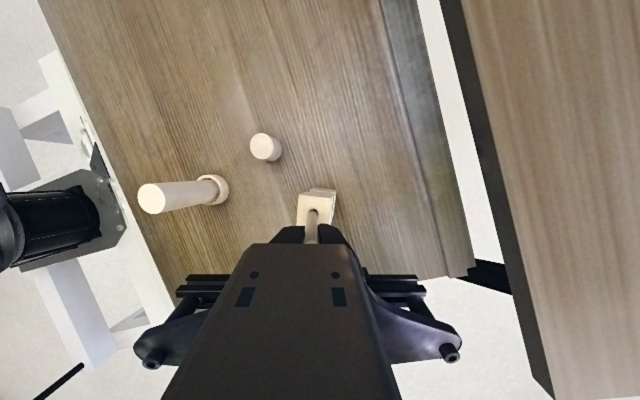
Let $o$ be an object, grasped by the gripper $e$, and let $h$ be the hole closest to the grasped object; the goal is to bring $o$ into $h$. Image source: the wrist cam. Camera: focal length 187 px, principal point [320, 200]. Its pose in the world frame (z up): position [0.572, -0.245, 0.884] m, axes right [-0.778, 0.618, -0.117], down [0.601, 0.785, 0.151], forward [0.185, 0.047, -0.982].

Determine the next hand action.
Tilt the object's back end 9 degrees left and 8 degrees up in the image, pivoting on its leading end. Move the object 1 mm left and 1 mm down in the image. Then slide it straight in.
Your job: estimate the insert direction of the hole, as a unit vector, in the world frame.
[0.00, 0.00, -1.00]
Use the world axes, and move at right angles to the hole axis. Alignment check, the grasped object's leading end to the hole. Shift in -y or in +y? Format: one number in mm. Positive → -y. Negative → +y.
0
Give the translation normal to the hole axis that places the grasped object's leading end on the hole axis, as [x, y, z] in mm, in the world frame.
[0.7, 0.1, 0.0]
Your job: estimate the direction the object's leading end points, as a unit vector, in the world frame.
[0.03, -0.21, -0.98]
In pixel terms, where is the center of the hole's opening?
[313, 214]
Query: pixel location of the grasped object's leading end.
[311, 216]
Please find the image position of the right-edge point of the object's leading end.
[317, 216]
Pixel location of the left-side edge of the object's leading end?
[306, 216]
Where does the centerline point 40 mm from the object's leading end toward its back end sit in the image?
[311, 241]
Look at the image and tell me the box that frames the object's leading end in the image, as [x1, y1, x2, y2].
[306, 211, 316, 221]
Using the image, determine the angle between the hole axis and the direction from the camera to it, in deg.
16 degrees
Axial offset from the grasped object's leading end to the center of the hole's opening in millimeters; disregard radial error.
Hard to tell at this size: roughly 8 to 26 mm. A closer look would help.
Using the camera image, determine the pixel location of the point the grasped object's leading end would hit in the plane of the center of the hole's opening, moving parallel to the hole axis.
[313, 213]
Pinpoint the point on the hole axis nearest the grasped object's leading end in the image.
[311, 217]
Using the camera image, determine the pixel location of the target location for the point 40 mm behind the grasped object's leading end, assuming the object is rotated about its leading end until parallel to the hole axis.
[301, 232]
